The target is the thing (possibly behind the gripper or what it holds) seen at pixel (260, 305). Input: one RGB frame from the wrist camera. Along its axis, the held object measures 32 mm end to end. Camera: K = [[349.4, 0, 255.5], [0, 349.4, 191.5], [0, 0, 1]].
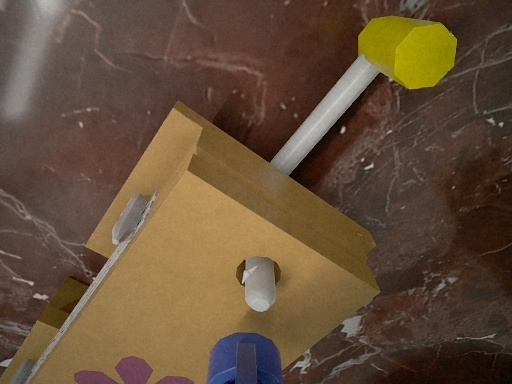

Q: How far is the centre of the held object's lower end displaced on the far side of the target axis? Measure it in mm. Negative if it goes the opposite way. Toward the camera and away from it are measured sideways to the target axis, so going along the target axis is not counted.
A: 18.0

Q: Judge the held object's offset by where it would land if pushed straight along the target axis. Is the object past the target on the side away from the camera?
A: Yes

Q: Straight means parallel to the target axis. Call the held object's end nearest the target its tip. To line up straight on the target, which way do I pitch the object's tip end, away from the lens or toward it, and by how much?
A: Toward the lens, 5°
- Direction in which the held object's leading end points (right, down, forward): [-0.02, -0.41, 0.91]
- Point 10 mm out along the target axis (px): (261, 335)
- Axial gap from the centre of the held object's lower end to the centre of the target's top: 3.6 mm
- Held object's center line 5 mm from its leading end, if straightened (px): (244, 372)
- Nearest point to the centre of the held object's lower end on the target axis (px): (260, 315)
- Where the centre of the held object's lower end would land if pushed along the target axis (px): (245, 346)
